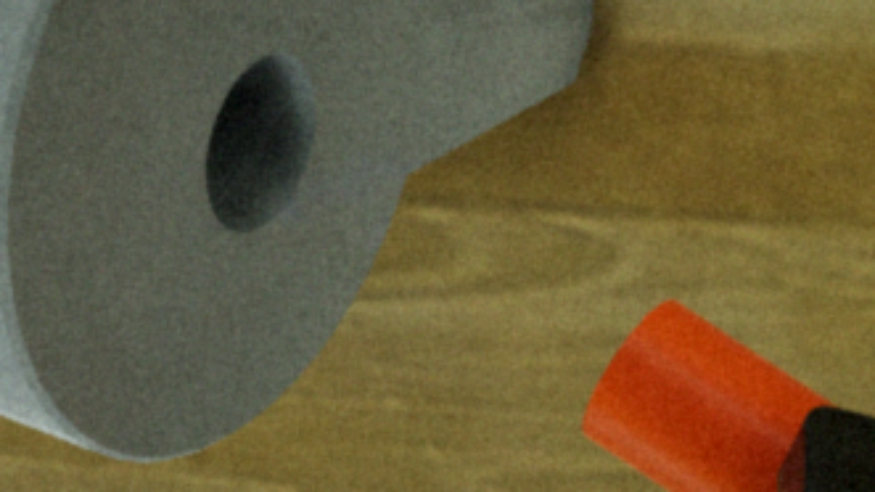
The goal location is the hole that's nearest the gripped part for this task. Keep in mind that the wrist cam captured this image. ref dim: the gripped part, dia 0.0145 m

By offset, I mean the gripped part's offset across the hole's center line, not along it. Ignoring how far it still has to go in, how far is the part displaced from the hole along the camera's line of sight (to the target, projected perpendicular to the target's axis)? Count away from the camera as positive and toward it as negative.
-3.3 mm
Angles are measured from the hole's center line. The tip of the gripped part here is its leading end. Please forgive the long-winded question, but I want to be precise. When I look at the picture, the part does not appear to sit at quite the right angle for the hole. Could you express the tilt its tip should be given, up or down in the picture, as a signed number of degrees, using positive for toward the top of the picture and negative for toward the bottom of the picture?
-12.6°
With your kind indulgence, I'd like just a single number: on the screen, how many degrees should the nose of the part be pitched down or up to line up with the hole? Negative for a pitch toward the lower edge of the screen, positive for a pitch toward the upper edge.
-12.6°
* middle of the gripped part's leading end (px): (629,366)
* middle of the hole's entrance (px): (263,144)
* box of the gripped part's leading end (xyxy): [580, 297, 675, 434]
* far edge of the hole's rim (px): (306,163)
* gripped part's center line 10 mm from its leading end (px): (722,428)
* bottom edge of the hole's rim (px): (234,231)
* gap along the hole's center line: 40.2 mm
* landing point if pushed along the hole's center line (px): (219,212)
